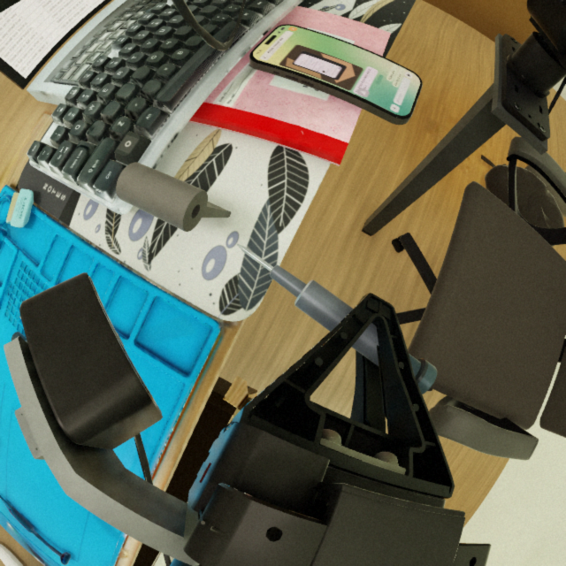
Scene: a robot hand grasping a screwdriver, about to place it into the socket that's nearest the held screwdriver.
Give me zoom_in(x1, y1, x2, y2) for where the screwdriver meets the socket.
zoom_in(150, 110, 350, 310)
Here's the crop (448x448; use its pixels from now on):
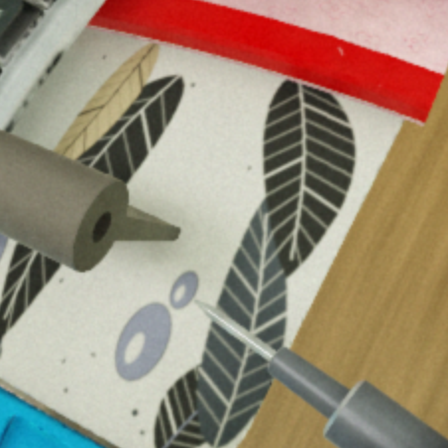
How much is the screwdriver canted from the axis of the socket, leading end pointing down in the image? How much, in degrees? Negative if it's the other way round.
-9
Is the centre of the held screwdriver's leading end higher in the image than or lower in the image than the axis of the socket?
Lower
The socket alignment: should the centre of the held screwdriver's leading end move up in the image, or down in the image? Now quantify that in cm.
0.55 cm up
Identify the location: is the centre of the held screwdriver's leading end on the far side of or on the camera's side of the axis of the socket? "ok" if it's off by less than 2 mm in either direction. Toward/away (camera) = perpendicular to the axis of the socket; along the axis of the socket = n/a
Camera's side
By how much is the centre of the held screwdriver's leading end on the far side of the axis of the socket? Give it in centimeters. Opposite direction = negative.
-1.09
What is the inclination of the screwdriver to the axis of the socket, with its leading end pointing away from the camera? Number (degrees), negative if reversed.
7
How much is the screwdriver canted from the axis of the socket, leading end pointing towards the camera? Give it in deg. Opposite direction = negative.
-7
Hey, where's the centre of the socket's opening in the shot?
(101, 227)
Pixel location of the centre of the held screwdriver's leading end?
(195, 300)
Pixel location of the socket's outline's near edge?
(95, 224)
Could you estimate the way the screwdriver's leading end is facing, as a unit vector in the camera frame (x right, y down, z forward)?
[-0.80, -0.58, 0.13]
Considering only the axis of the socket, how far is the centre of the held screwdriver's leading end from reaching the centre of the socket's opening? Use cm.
3.02 cm
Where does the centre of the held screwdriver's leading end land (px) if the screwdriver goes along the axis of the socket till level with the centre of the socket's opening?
(72, 241)
